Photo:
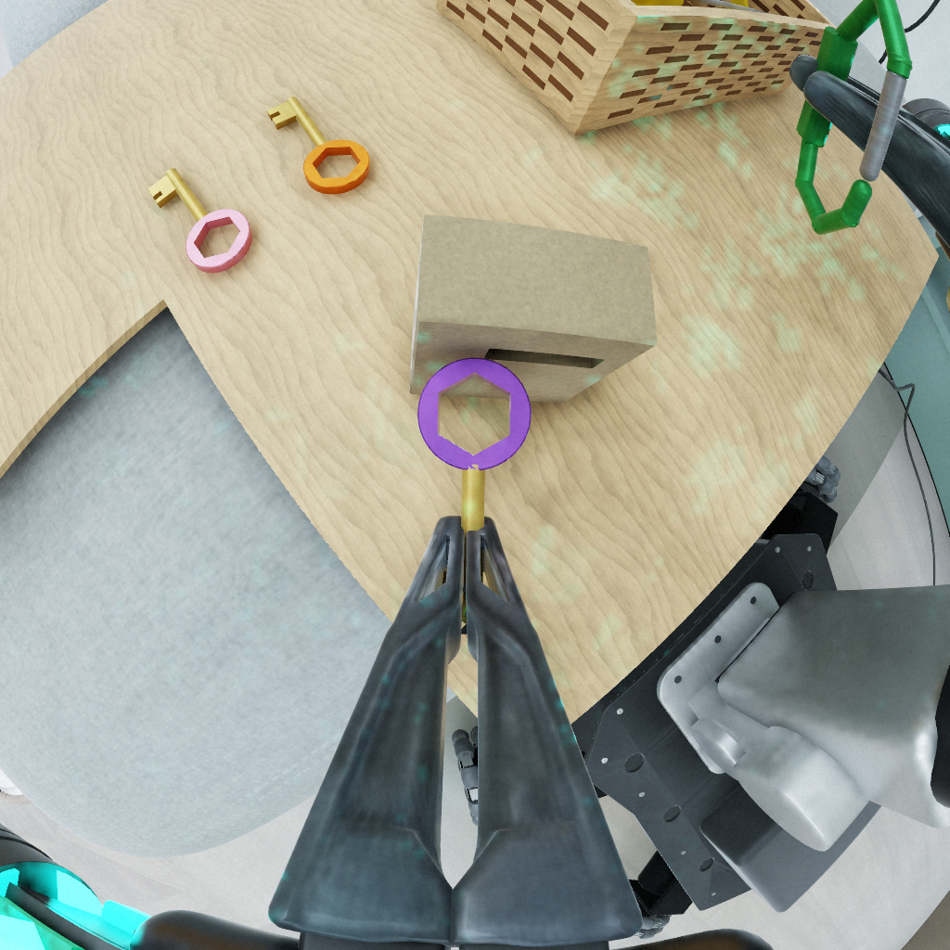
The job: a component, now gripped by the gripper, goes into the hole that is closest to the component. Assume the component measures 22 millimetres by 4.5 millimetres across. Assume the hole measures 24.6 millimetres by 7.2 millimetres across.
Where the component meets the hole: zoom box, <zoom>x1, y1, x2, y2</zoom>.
<zoom>260, 260, 690, 690</zoom>
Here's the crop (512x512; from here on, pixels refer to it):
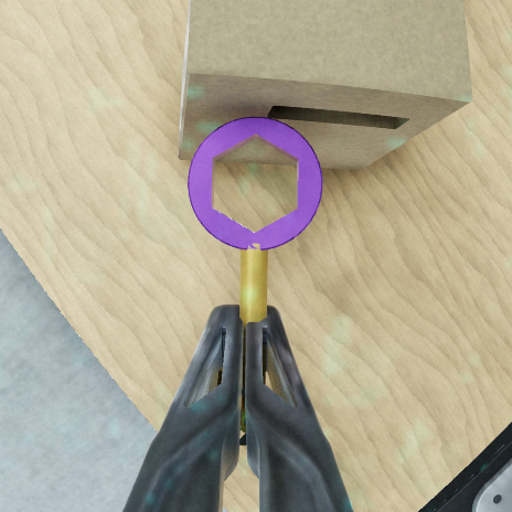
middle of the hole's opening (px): (338, 117)
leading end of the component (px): (256, 118)
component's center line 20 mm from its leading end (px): (254, 238)
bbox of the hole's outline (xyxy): [265, 105, 411, 129]
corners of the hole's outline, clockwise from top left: (273, 105), (411, 118), (395, 129), (265, 117)
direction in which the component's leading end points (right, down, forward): [0.02, -1.00, -0.05]
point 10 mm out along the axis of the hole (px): (338, 172)
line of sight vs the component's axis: 79.0°
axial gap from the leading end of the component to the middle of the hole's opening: 1.9 mm
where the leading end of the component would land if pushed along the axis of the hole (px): (257, 107)
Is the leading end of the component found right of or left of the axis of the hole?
left
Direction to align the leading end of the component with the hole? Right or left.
right
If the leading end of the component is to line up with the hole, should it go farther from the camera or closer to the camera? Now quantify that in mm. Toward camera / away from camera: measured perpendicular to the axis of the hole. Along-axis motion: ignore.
4.9 mm farther
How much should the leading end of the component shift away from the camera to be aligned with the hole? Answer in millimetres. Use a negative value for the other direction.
4.9
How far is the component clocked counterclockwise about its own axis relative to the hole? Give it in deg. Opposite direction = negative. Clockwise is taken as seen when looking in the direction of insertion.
9.9
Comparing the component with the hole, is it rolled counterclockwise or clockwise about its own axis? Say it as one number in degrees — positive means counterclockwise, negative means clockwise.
9.9
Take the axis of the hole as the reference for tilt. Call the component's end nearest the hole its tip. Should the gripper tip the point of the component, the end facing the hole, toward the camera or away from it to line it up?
Away from it
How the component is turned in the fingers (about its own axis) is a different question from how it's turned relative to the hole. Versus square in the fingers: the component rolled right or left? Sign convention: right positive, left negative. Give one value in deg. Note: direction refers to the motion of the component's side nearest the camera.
-0.9
